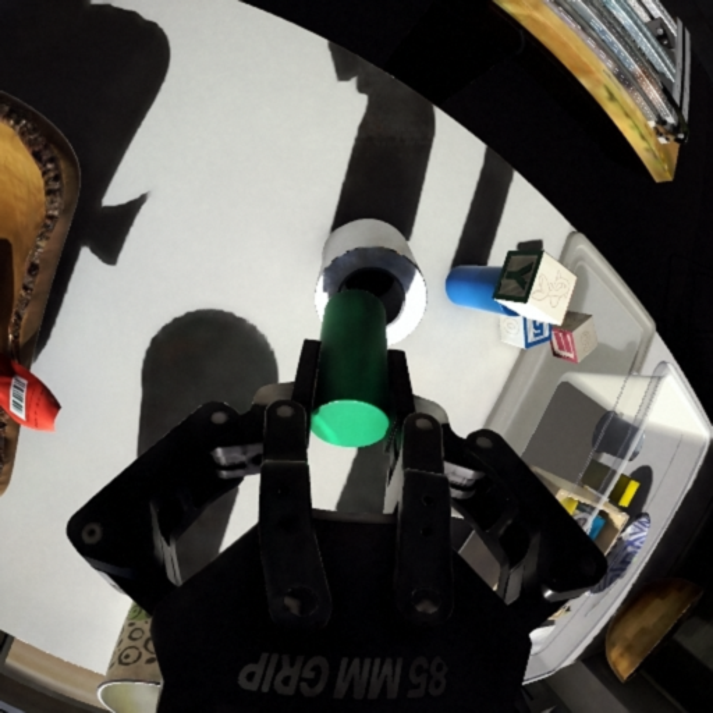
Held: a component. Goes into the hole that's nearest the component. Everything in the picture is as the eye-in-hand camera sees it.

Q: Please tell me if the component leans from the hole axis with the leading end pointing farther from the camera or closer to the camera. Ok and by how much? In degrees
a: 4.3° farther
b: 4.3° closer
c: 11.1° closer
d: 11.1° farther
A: c
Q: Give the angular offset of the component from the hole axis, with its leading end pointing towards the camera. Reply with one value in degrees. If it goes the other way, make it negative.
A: 11.1
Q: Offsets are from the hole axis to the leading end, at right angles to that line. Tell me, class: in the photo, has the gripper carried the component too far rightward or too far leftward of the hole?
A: It has carried it too far leftward.
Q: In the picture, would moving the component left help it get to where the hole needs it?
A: No
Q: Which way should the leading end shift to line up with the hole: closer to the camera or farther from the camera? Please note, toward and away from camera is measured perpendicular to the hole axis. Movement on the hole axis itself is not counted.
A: closer
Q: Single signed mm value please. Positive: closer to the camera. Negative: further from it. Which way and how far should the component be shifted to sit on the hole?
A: 4
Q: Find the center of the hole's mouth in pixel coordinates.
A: (371, 300)
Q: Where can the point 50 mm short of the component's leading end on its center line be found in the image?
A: (349, 401)
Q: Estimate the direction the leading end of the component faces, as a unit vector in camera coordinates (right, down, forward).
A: [0.03, -0.70, 0.71]
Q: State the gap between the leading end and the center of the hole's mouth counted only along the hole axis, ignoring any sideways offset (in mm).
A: 6 mm
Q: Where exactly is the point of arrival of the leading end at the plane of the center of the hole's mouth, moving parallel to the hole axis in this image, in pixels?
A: (354, 309)
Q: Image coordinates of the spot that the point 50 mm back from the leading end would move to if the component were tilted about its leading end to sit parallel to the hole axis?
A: (354, 381)
